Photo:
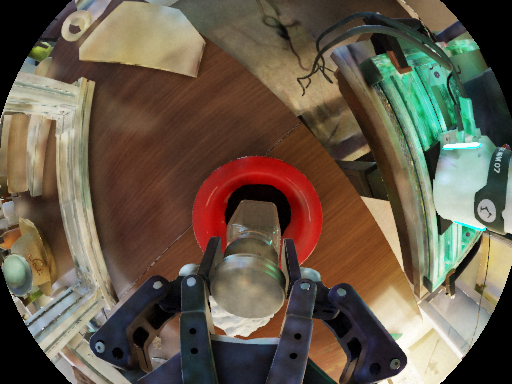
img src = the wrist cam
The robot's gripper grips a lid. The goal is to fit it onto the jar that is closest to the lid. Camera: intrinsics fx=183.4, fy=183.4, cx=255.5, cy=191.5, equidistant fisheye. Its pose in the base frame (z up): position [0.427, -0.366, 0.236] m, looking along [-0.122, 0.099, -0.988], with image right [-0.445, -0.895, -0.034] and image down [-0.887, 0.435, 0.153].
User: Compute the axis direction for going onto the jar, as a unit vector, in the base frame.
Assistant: [0.00, 0.00, -1.00]
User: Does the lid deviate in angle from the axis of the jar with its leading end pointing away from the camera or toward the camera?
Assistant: toward
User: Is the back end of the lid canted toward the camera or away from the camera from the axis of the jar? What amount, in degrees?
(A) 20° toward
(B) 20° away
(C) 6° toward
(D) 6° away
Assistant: D
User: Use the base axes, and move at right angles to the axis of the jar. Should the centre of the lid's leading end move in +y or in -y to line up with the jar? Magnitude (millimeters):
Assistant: 0 mm
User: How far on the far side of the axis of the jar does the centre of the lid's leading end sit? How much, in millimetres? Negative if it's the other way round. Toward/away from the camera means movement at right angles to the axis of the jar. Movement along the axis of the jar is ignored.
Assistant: 0
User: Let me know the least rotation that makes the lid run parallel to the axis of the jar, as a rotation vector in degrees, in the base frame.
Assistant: [3, 5, 0]
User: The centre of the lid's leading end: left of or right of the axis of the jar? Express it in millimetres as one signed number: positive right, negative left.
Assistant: 1
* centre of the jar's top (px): (250, 264)
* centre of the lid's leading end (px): (249, 283)
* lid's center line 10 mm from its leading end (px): (248, 294)
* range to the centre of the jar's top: 13.7 cm
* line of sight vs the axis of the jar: 32°
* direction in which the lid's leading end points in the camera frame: [0.04, -0.26, 0.97]
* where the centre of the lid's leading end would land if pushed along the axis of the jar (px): (251, 264)
